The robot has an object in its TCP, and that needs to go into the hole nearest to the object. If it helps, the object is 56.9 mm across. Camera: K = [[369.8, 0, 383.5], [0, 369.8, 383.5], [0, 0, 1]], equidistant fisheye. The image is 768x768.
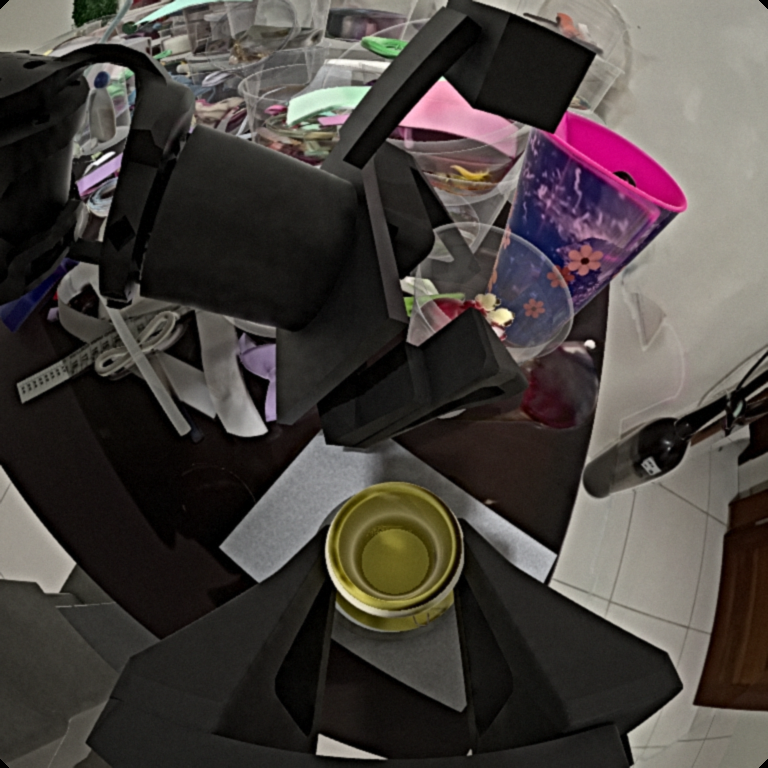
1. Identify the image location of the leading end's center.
(395, 562)

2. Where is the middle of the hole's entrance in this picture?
(391, 564)

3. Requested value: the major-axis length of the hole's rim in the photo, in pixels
139

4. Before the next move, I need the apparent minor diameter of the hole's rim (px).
135

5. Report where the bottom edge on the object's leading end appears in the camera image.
(395, 630)

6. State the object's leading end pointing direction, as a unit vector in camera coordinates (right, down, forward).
[0.04, 0.52, 0.85]

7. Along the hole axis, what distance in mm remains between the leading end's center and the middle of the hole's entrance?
Can't tell exactly when looking along the axis: about 0 to 16 mm. A look from the side would help.

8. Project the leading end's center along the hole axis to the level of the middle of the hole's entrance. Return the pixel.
(392, 562)

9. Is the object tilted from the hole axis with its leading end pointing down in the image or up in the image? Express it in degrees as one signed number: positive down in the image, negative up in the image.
4

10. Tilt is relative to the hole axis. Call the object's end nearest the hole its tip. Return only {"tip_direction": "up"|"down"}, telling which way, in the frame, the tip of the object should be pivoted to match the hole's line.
{"tip_direction": "up"}

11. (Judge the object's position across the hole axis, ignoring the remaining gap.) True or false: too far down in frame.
False

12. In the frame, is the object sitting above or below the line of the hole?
Above

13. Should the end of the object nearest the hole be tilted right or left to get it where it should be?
left
